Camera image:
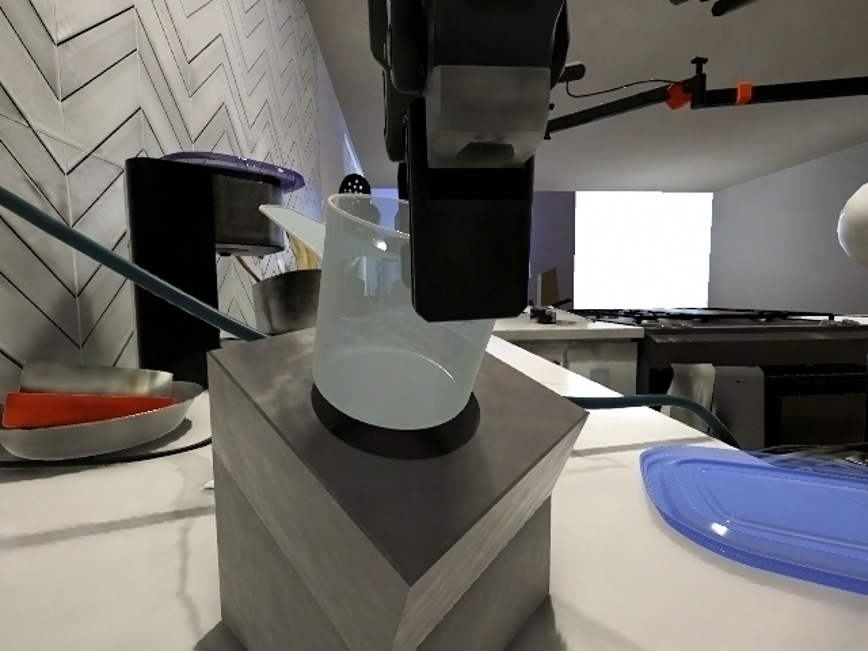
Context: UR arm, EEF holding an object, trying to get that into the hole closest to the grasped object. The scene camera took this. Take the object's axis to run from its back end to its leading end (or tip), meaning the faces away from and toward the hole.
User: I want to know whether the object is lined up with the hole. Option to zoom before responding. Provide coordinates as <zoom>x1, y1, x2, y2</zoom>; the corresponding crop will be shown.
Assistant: <zoom>230, 220, 570, 560</zoom>
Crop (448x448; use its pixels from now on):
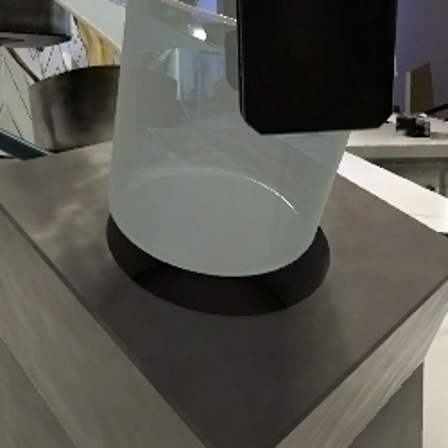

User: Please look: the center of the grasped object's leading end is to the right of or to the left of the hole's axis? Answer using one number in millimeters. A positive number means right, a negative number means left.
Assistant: -3

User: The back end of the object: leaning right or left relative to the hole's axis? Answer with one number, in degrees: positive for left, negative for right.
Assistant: -1

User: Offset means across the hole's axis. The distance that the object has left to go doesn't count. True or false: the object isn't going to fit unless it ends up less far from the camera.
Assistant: True

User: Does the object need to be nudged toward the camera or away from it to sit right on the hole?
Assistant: Toward it

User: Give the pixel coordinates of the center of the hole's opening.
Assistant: [222, 231]

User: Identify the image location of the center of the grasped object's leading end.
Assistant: [213, 212]

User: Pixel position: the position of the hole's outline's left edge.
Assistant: [111, 210]

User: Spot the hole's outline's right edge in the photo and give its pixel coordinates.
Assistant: [329, 251]

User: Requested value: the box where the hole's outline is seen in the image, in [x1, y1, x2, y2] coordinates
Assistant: [106, 173, 329, 315]

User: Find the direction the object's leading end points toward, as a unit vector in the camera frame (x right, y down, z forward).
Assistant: [-0.23, 0.89, 0.40]

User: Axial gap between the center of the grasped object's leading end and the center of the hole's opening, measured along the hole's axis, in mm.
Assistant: 1 mm

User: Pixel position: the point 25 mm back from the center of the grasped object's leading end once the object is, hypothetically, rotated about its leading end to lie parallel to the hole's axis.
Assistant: [233, 110]

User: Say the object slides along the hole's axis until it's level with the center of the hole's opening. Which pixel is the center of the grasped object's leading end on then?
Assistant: [212, 217]

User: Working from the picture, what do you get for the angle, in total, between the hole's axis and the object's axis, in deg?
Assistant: 2°
